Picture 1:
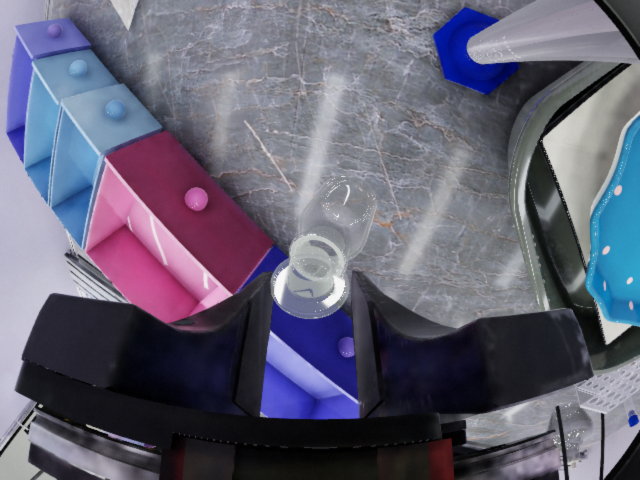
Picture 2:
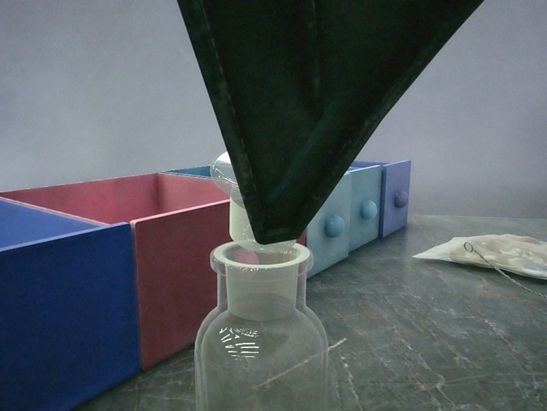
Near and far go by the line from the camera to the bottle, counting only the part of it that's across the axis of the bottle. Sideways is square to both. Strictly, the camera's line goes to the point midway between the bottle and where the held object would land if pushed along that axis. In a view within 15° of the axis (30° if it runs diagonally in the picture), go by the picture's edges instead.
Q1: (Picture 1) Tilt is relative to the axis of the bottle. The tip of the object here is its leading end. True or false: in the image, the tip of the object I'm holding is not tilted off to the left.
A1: False
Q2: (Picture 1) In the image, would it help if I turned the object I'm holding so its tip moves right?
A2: Yes
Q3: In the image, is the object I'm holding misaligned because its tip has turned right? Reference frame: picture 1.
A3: No
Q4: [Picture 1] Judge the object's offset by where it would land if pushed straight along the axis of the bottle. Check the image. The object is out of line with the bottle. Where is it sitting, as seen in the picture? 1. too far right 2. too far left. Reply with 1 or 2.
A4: 2
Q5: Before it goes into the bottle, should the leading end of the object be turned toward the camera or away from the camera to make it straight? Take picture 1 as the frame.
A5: toward
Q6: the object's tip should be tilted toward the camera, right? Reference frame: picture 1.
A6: yes
